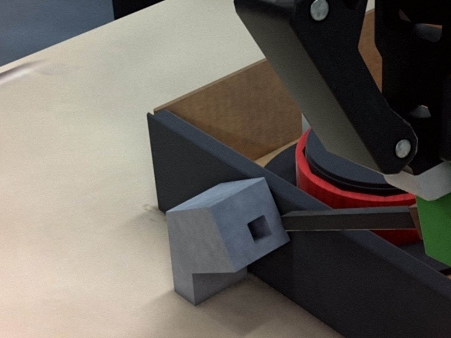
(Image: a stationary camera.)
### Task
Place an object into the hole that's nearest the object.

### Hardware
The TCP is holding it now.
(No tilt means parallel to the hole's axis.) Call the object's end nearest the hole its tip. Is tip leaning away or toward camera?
away
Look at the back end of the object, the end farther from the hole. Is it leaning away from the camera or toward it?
Toward it
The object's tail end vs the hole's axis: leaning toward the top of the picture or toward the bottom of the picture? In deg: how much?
Down, 1.4°
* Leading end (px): (282, 221)
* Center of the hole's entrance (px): (259, 229)
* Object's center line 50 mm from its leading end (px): (342, 219)
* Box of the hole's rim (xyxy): [246, 214, 272, 244]
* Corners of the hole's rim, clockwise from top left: (246, 223), (264, 214), (272, 234), (255, 244)
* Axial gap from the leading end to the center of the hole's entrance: 15.3 mm
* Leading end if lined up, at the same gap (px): (280, 227)
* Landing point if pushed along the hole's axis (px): (261, 223)
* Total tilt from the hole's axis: 8.7°
